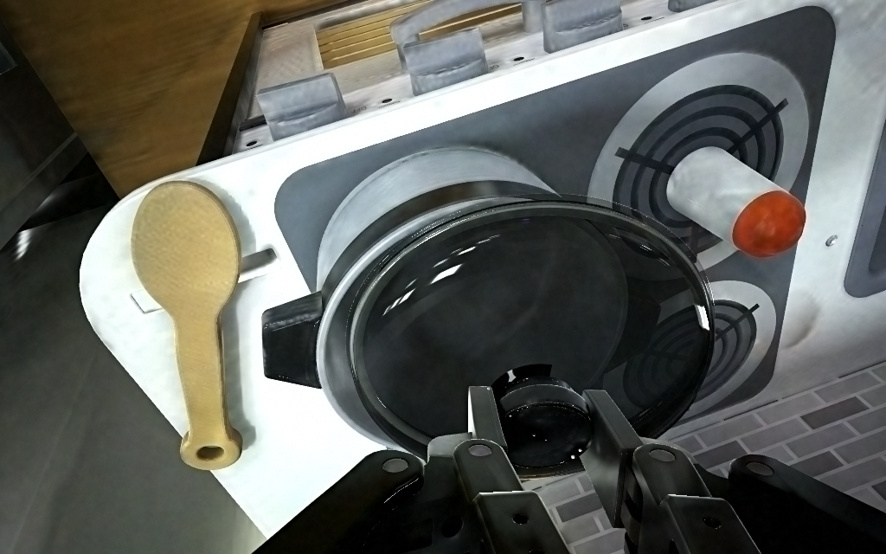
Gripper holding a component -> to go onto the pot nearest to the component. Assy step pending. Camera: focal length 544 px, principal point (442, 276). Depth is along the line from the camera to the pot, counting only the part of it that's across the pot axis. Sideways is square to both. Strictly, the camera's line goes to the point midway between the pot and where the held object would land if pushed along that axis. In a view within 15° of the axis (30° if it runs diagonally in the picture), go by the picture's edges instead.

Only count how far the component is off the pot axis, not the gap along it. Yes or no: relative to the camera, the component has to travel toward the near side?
No
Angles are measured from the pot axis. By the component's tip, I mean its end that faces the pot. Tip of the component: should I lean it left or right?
Left.
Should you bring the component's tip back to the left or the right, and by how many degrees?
The left, 13.3°
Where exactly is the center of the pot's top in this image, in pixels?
(480, 347)
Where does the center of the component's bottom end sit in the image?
(526, 349)
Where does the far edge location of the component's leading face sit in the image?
(570, 449)
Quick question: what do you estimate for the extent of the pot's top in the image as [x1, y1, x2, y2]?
[316, 199, 630, 456]
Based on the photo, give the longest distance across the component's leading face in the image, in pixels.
366 px
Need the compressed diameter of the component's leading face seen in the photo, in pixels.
262 px
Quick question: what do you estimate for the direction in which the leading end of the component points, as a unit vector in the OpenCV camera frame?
[-0.01, -0.60, 0.80]
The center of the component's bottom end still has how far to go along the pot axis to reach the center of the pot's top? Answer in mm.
24.6 mm
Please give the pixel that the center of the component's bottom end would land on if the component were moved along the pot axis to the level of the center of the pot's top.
(502, 306)
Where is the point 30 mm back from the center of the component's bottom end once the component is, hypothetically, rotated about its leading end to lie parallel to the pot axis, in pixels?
(562, 416)
